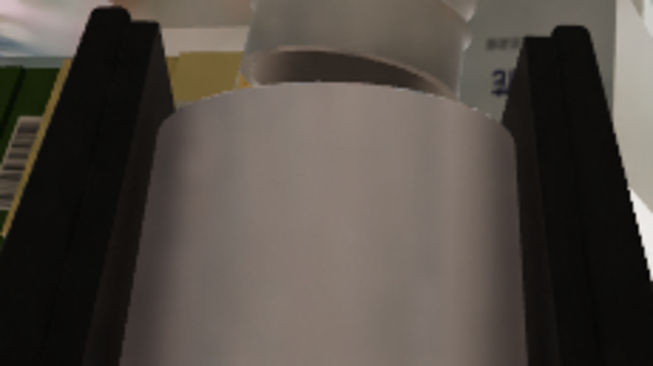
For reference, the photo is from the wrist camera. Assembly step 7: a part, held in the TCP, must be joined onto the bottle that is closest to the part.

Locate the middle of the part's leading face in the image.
x=338, y=147
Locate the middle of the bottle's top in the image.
x=348, y=88
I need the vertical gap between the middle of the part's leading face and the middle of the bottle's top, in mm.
7.0
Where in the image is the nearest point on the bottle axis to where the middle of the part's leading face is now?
x=337, y=147
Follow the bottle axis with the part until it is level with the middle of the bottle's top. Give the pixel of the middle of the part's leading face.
x=348, y=89
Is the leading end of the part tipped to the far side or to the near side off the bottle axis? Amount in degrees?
3.8° to the far side
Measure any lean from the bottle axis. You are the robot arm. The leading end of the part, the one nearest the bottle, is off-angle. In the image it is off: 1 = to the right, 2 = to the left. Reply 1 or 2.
2
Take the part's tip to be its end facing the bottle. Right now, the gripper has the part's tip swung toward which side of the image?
Left
